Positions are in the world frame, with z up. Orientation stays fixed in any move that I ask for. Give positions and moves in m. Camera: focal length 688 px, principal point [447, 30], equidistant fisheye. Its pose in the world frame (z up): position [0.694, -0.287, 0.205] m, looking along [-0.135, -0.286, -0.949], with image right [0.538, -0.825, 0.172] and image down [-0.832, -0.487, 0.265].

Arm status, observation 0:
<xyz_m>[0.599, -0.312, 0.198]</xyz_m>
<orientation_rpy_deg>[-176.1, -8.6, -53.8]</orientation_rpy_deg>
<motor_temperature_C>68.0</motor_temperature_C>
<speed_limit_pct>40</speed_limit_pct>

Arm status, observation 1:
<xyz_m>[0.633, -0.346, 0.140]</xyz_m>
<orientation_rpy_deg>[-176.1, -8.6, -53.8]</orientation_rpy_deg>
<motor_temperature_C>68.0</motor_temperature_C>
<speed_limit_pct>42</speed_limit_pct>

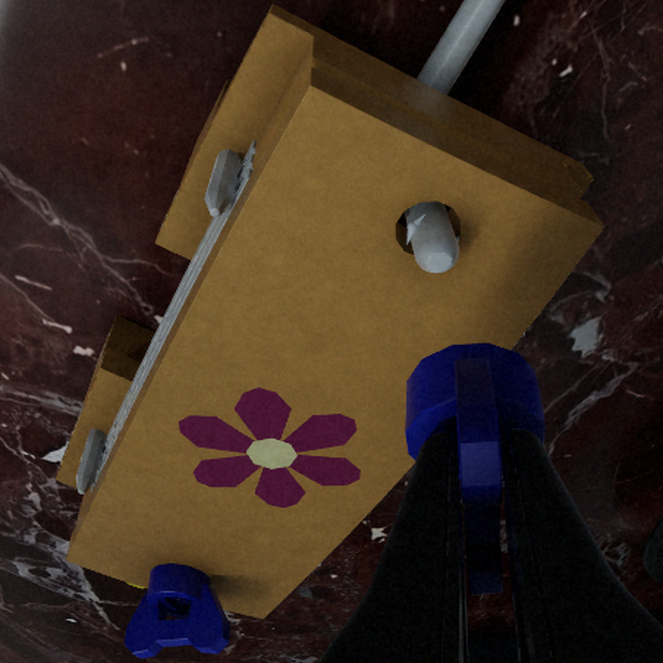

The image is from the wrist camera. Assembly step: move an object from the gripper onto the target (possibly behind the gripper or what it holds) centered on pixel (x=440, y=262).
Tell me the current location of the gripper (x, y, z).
[0.633, -0.346, 0.140]
